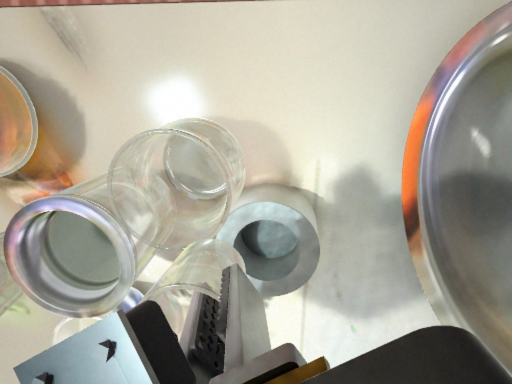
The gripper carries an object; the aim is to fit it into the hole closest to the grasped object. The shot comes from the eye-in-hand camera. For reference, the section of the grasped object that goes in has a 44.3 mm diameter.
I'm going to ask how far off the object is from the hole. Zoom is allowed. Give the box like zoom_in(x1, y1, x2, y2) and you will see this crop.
zoom_in(90, 90, 330, 330)
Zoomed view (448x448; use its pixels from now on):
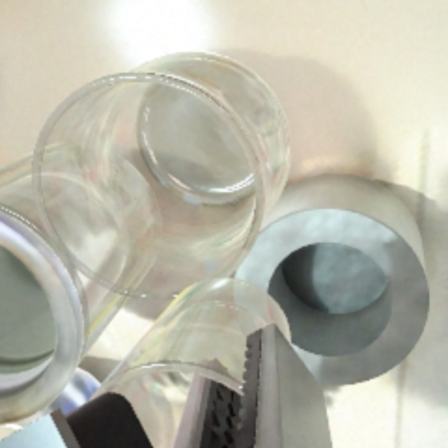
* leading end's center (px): (228, 332)
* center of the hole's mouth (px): (329, 300)
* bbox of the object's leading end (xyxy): [166, 275, 290, 386]
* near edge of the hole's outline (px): (347, 245)
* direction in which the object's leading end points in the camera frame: [0.07, -0.30, 0.95]
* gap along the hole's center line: 39.2 mm
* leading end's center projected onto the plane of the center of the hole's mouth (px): (252, 278)
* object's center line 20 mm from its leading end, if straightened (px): (212, 368)
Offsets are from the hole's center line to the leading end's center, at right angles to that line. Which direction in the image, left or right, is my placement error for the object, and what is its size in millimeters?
Left, 28.7 mm
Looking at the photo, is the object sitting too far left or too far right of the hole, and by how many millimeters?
Too far left, 28.7 mm
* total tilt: 2°
